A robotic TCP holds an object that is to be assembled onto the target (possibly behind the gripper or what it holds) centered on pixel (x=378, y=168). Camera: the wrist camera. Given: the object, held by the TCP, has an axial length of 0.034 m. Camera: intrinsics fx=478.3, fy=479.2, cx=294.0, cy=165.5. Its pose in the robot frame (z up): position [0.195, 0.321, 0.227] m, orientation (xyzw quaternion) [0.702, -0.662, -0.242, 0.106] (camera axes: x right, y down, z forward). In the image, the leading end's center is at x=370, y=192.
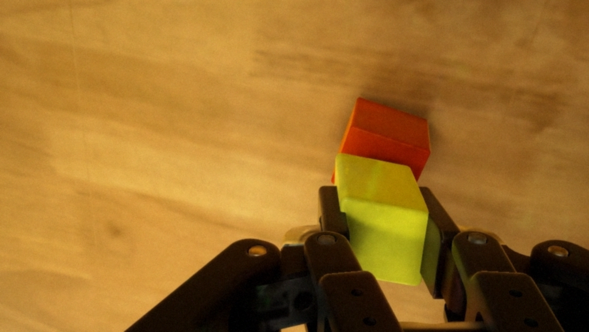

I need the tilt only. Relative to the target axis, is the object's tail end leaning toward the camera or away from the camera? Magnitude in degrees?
toward, 3°

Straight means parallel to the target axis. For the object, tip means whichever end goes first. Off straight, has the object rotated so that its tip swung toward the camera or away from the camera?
Away from the camera

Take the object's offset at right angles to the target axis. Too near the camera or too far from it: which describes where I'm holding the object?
Too far from it.

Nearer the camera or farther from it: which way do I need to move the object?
Nearer the camera.

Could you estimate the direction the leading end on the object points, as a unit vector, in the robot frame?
[-0.05, 0.18, -0.98]

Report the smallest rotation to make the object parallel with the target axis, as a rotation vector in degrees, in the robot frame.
[-10, -3, 0]

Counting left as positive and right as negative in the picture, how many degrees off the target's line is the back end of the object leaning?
-10°

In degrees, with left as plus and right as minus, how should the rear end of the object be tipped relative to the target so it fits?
+10°

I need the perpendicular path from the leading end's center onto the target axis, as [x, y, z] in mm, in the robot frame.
[3.1, -2.0, 0.0]

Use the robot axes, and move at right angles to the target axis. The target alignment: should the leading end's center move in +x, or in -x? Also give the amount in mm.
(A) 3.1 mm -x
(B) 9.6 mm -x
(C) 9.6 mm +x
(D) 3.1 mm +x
D
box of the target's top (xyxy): [329, 124, 432, 209]
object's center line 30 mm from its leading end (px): x=381, y=237
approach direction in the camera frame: [0.20, -0.47, 0.86]
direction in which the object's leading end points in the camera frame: [0.02, -0.44, 0.90]
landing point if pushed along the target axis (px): x=372, y=174
